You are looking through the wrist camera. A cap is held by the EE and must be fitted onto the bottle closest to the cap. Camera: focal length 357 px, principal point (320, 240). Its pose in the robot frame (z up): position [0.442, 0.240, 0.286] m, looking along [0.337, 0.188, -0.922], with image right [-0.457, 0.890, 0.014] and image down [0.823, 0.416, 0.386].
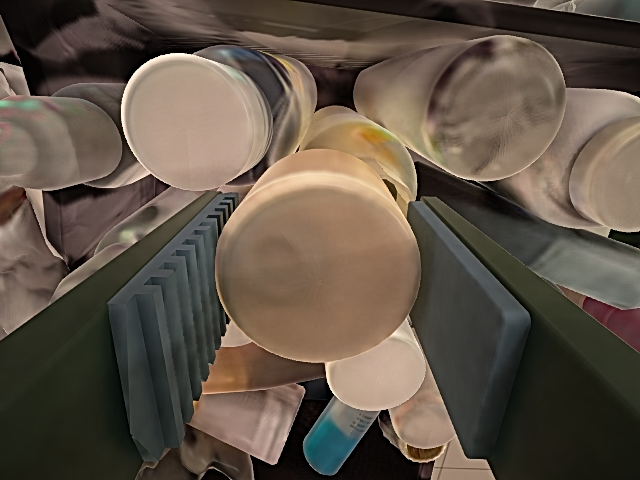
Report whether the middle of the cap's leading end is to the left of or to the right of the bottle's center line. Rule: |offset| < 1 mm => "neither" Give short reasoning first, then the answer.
Leading end at (320, 224), bottle at (368, 224)
Gap along the axis ≈ 20.9 mm
Pushed straight on, it lands at (319, 201)
Its miss has a component of 42.4 px to the left
Scale that way ≈ 3.09 px/mm
Offset = 42.4 / 3.09 = 13.7 mm
So: left

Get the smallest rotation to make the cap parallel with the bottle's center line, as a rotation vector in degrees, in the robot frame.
[-1, 1, 0]

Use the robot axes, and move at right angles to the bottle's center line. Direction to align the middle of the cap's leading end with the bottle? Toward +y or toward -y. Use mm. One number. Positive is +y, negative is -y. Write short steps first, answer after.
Move to the right ≈ 13.7 mm, along [-0.67, 0.75, 0.00]
Move further from the camera ≈ 11.5 mm, along [0.75, 0.67, 0.00]
y: 13.7 × 0.75 + 11.5 × 0.67 = 18.0 mm
So: +18.0

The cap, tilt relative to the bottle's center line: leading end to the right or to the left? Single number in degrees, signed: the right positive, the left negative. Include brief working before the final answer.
Leading end at (320, 224)
30 mm back along its center line: (320, 276)
If it were straight, that would be at (323, 279)
The difference has a component of 2.0 px to the left
At about 5.28 px/mm, that's 2.0 / 5.28 = 0.4 mm
Its rear end leans asin(0.4 / 30) = 1° that way, so its leading end points to the right
So: +1

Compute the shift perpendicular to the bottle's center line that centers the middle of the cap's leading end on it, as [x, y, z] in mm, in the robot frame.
[-0.6, 17.9, 0.0]

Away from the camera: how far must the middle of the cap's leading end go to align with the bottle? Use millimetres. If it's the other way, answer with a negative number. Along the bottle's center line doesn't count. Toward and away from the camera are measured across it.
+11.5

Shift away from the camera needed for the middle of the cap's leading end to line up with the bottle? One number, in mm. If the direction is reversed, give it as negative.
+11.5

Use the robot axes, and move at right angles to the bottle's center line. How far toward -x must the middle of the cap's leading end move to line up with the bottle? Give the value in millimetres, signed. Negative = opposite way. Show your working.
Move to the right ≈ 13.7 mm, along [-0.67, 0.75, 0.00]
Move further from the camera ≈ 11.5 mm, along [0.75, 0.67, 0.00]
x: 13.7 × -0.67 + 11.5 × 0.75 = -0.6 mm
So: +0.6

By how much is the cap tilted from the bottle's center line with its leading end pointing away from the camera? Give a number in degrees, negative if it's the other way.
+1

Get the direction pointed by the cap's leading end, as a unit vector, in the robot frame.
[0.01, 0.03, -1.00]
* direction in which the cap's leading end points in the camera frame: [0.00, -0.37, 0.93]
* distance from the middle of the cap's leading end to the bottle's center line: 17.9 mm
